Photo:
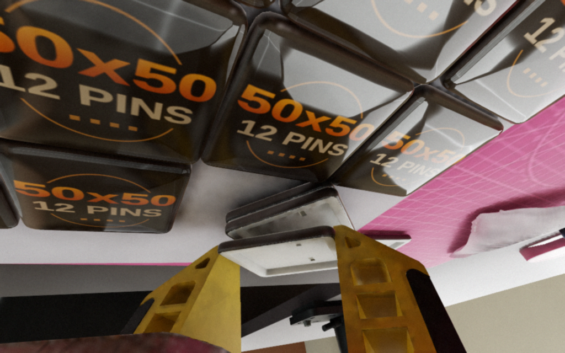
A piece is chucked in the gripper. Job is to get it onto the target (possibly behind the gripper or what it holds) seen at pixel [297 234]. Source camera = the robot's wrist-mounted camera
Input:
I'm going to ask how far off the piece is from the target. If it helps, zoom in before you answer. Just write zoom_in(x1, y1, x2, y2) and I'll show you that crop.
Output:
zoom_in(170, 63, 460, 353)
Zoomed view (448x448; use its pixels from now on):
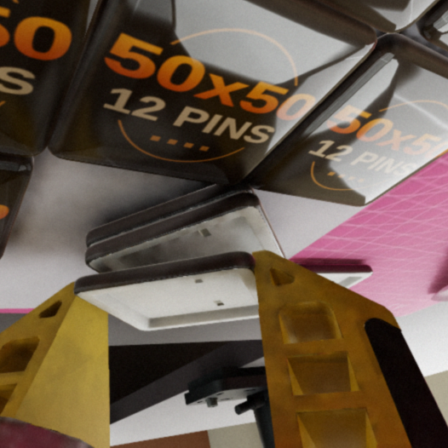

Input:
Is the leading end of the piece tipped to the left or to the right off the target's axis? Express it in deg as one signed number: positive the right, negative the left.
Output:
8

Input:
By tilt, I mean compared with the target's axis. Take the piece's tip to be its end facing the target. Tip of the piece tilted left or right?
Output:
Right

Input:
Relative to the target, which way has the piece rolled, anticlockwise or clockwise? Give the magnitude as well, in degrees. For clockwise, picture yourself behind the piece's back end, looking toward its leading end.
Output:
2° clockwise

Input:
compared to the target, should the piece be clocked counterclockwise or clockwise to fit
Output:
counterclockwise

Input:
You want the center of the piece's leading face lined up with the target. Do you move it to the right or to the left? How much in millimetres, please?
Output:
4.8 mm right

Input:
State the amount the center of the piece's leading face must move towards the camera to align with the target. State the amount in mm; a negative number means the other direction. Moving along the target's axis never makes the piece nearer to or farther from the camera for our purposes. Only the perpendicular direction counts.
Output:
5.2

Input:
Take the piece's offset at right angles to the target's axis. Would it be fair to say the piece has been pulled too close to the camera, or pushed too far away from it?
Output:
pushed

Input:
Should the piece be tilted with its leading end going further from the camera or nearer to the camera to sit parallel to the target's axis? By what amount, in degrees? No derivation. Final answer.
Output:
1° further

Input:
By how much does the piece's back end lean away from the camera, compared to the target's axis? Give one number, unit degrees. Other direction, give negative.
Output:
1
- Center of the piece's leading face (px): [184, 285]
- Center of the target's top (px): [196, 264]
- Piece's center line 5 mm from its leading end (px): [185, 301]
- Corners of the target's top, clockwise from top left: [77, 263], [259, 201], [289, 265], [153, 306]
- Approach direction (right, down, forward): [-0.17, -0.81, 0.56]
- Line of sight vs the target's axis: 68°
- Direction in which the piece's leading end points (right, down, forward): [-0.03, -0.84, 0.55]
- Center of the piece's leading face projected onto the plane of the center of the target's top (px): [182, 274]
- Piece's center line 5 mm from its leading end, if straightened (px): [187, 301]
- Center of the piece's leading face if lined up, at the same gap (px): [198, 276]
